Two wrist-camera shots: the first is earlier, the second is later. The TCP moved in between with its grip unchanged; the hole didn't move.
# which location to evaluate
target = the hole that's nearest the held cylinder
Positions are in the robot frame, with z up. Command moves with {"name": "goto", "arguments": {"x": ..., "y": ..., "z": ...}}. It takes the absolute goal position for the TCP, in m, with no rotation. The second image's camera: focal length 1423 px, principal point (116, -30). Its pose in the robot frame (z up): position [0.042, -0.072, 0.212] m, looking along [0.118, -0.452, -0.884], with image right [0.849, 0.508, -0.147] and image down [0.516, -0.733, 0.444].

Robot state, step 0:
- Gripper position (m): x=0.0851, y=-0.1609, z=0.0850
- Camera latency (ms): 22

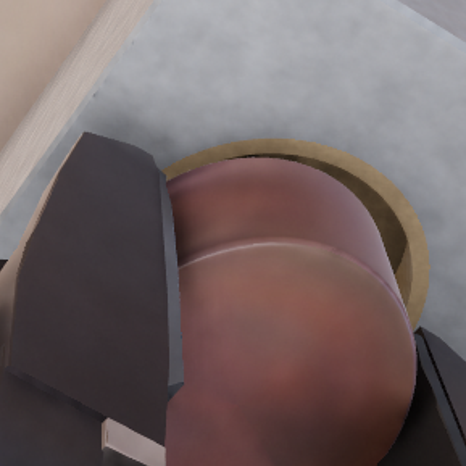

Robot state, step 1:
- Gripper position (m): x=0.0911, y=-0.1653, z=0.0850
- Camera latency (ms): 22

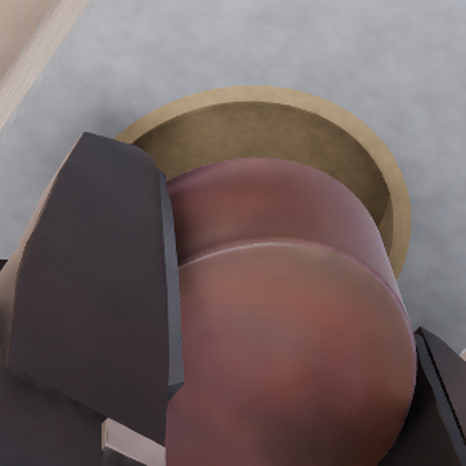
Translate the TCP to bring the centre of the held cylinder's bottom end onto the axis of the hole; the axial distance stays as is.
{"name": "goto", "arguments": {"x": 0.0909, "y": -0.1650, "z": 0.0850}}
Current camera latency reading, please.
22 ms
